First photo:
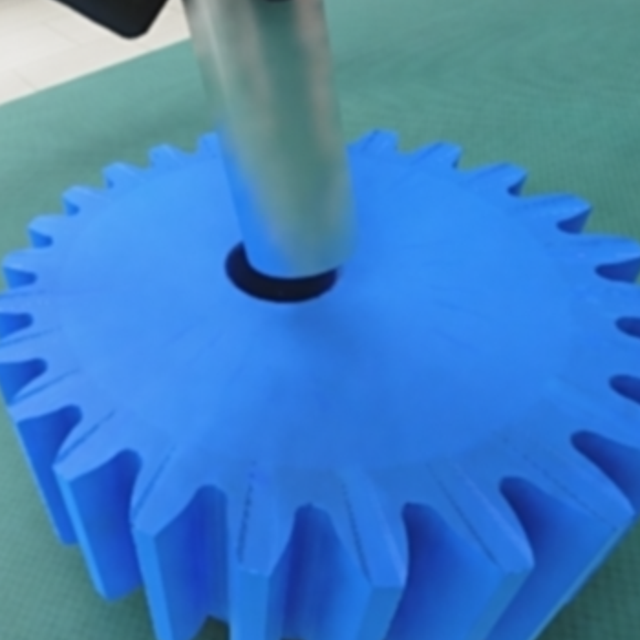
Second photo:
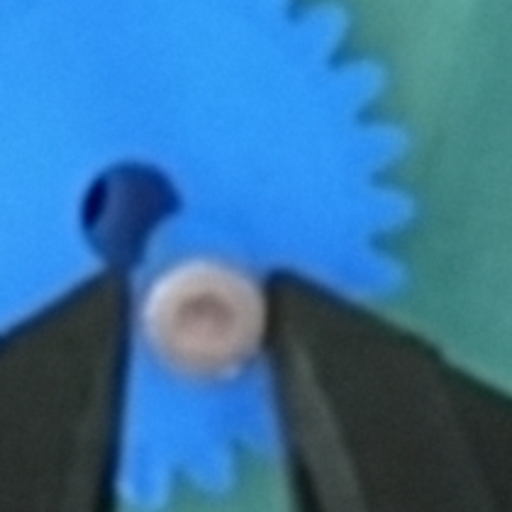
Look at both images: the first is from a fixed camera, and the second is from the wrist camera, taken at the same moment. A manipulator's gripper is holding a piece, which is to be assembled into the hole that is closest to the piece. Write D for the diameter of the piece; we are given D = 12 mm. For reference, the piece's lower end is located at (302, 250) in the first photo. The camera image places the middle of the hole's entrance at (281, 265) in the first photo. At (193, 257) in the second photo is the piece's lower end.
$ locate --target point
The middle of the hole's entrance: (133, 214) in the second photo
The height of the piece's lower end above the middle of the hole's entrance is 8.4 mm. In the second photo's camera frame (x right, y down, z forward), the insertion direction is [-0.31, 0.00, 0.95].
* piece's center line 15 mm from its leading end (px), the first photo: (277, 127)
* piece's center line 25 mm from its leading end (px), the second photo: (198, 284)
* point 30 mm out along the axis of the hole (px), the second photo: (197, 233)
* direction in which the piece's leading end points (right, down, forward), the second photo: [-0.06, -0.02, 1.00]
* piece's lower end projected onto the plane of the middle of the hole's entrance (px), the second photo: (175, 250)
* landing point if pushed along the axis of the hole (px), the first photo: (298, 304)

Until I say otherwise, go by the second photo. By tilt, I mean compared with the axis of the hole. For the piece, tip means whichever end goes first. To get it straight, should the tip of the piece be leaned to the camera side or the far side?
Lean it 14° to the camera side.

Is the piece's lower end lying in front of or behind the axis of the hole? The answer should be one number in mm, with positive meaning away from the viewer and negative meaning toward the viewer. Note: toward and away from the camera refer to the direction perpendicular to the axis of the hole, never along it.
7.1

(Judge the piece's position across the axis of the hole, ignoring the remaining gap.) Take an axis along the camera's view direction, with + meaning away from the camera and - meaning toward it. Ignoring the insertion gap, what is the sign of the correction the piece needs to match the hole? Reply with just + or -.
-

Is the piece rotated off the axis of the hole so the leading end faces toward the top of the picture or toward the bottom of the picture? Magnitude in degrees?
6° up

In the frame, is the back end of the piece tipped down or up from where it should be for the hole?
down
